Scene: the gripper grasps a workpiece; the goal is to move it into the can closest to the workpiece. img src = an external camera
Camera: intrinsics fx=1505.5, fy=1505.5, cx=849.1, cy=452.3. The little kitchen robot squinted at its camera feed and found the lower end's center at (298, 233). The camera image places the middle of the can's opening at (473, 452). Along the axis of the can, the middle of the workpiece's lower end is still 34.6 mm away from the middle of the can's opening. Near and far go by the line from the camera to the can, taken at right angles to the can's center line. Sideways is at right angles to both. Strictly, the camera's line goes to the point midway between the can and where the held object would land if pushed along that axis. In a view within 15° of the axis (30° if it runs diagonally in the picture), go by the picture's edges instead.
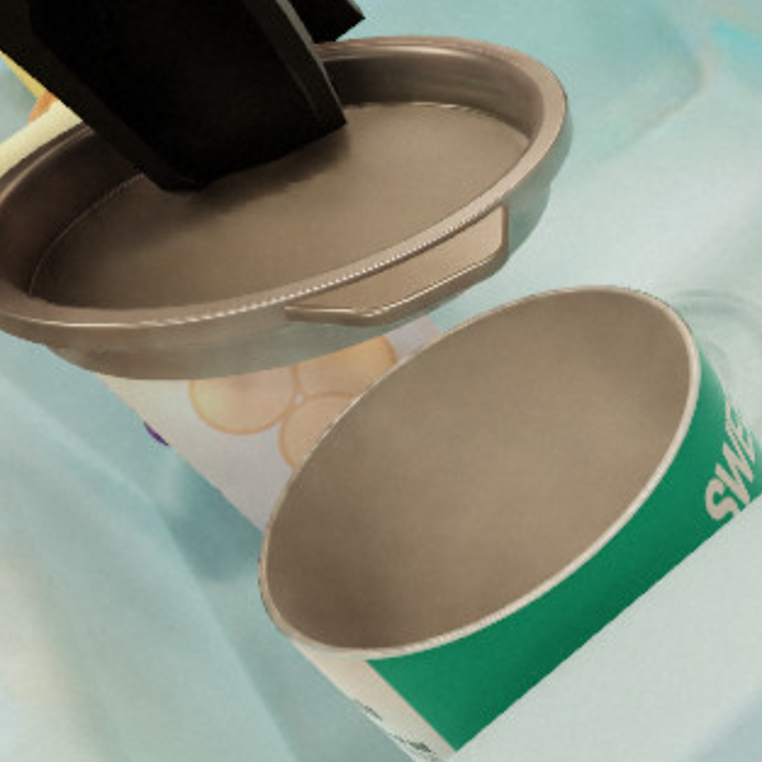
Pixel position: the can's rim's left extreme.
(272, 603)
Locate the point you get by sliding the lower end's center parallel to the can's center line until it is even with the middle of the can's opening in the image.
(472, 451)
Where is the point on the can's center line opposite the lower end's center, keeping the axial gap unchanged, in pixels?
(299, 234)
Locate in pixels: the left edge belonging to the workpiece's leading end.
(32, 332)
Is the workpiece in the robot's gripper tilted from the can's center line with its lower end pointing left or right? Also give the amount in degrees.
left, 16°
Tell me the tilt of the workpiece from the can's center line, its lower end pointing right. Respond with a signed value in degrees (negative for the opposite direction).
-16
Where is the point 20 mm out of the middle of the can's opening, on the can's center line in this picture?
(378, 333)
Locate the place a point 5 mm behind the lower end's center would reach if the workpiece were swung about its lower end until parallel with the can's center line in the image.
(269, 196)
